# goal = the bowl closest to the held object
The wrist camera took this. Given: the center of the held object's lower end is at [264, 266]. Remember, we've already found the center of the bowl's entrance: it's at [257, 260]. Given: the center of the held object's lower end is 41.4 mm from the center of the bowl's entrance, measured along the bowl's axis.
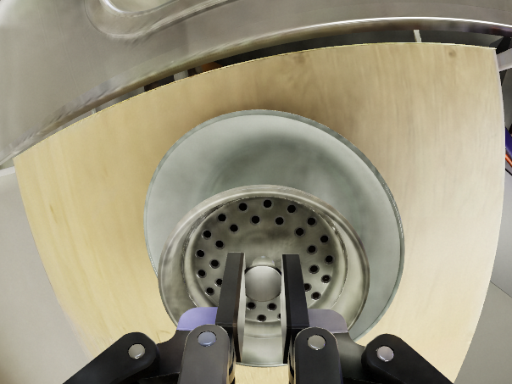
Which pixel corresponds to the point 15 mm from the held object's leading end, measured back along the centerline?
[263, 284]
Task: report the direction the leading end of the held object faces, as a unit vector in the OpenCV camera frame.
[0.07, -0.35, 0.93]
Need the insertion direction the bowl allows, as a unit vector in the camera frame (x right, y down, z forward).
[0.33, -0.34, 0.88]
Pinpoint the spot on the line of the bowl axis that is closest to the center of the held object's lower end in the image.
[232, 296]
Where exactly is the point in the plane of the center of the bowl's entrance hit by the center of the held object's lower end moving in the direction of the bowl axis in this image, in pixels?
[284, 232]
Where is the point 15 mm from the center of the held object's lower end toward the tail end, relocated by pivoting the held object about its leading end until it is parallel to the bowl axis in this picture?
[253, 283]
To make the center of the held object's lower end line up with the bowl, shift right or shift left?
Left
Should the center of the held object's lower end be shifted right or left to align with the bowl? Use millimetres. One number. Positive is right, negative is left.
-16.1
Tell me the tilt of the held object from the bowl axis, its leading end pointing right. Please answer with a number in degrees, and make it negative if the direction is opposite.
-15.6
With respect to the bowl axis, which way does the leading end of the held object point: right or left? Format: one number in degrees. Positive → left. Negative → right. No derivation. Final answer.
+15.6
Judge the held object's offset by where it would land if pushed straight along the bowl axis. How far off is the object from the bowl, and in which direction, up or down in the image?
20.5 mm up
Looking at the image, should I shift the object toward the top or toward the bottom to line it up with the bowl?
Shift it toward the bottom of the image.
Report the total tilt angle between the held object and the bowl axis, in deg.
15.7
